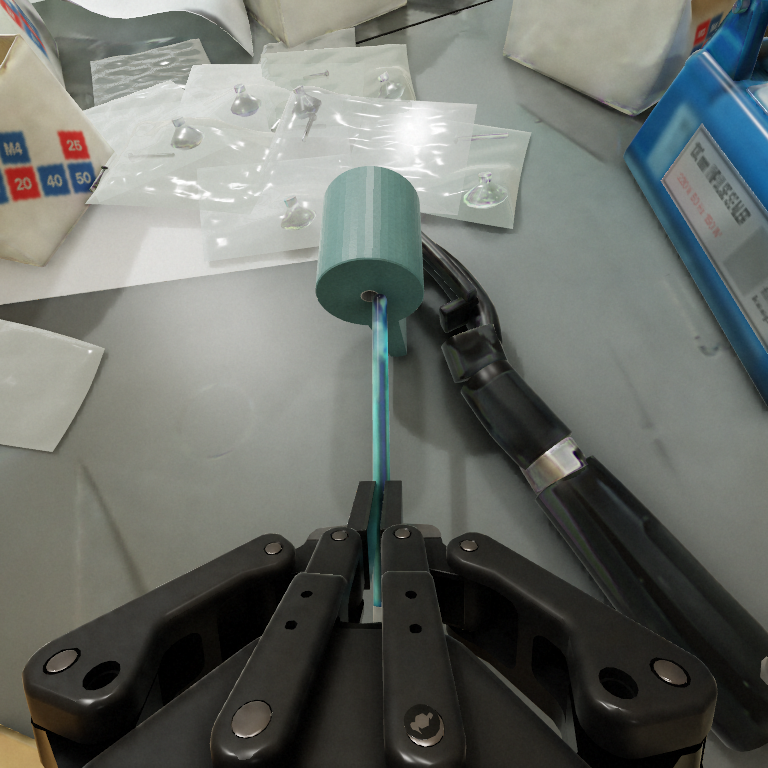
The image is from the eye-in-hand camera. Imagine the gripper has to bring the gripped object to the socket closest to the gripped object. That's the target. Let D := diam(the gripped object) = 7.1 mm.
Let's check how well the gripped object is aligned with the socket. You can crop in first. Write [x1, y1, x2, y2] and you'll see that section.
[330, 270, 430, 370]
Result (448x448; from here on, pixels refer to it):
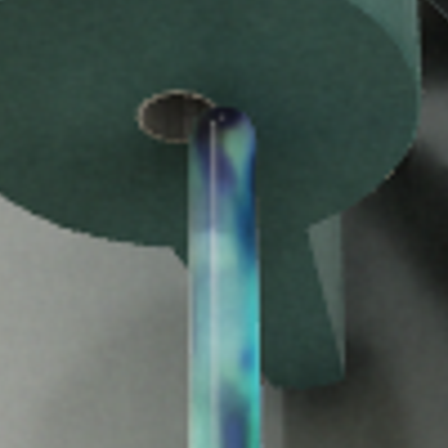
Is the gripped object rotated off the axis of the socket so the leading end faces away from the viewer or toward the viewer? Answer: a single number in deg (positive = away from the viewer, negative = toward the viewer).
-5
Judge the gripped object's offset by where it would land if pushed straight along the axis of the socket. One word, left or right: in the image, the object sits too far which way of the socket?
right
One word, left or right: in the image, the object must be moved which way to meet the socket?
left
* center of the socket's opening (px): (179, 117)
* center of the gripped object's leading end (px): (222, 120)
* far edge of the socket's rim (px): (179, 140)
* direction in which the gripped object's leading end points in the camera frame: [-0.01, -0.94, 0.34]
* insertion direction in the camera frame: [0.00, -0.91, 0.42]
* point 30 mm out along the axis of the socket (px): (174, 361)
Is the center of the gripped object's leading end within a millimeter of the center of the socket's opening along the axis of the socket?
yes
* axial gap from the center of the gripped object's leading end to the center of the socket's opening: 0.0 cm
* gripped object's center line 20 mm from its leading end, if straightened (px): (221, 279)
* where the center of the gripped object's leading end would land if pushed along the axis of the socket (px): (222, 118)
